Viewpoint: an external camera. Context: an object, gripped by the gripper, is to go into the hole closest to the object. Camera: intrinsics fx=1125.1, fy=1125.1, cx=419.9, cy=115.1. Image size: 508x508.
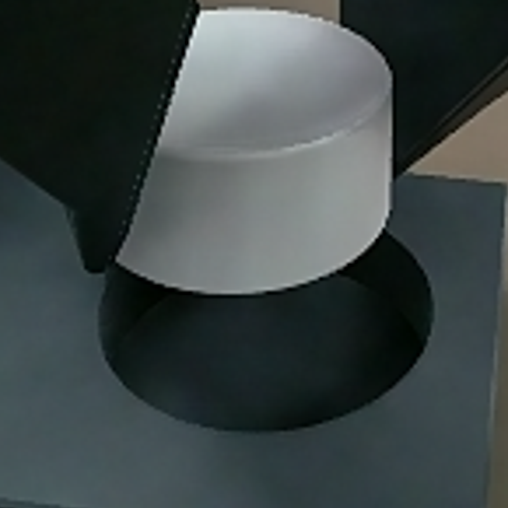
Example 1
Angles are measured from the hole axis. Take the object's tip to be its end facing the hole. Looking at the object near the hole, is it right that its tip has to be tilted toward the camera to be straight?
No
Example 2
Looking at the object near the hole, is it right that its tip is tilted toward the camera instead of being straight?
Yes
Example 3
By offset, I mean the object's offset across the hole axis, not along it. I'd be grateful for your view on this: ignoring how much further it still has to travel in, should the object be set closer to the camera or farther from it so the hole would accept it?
closer
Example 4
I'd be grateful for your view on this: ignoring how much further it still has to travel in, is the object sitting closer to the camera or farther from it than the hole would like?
farther
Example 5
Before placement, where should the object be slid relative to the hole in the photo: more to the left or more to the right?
It should be slid more to the right.
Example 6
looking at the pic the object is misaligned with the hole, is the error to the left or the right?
to the left
